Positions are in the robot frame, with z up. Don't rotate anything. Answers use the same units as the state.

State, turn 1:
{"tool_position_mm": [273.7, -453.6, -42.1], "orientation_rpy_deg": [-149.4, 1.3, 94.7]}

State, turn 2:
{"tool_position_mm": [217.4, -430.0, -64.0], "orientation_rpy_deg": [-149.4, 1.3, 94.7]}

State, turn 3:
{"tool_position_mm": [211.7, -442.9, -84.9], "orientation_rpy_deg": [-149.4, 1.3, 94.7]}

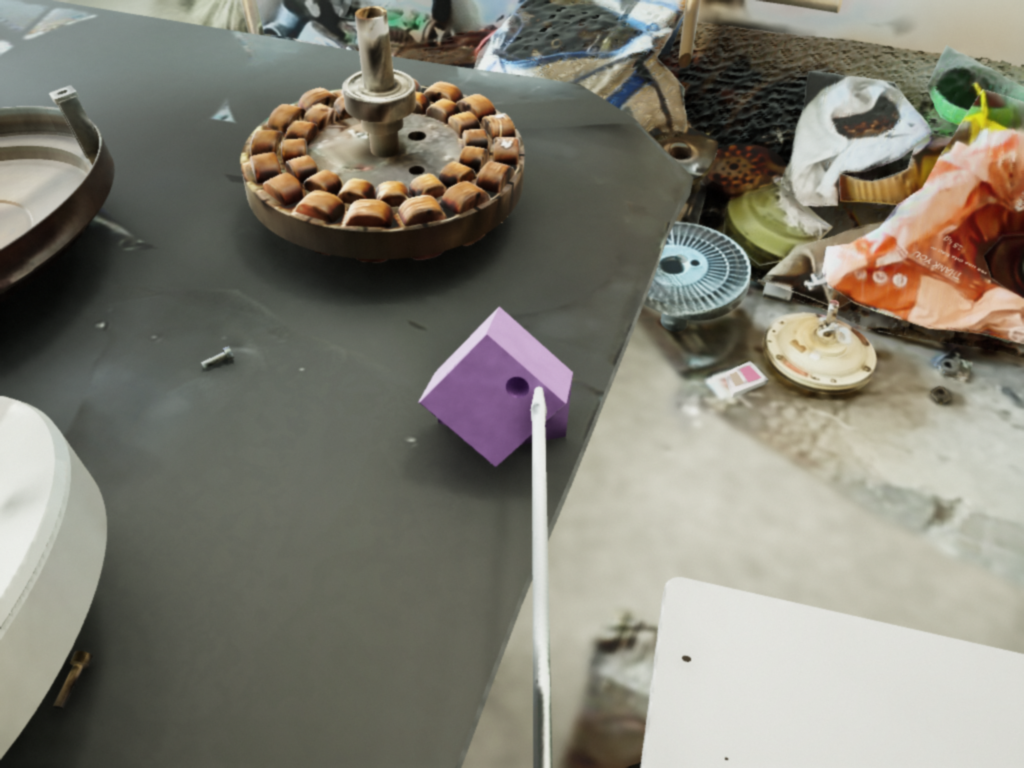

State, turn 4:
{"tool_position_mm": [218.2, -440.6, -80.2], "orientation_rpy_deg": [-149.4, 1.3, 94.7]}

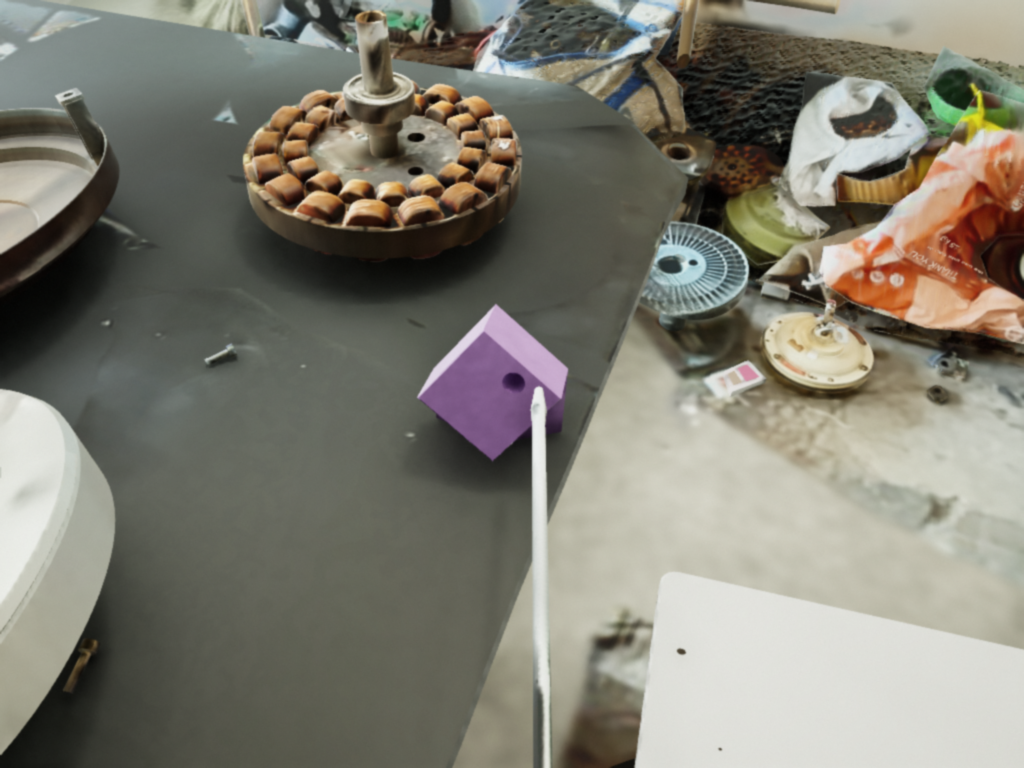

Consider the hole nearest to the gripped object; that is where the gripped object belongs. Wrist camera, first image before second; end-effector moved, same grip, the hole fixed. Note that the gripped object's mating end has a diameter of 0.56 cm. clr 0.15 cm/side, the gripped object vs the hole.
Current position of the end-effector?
[218.2, -440.6, -80.2]
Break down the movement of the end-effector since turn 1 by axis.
[-55.5, 13.0, -38.1]
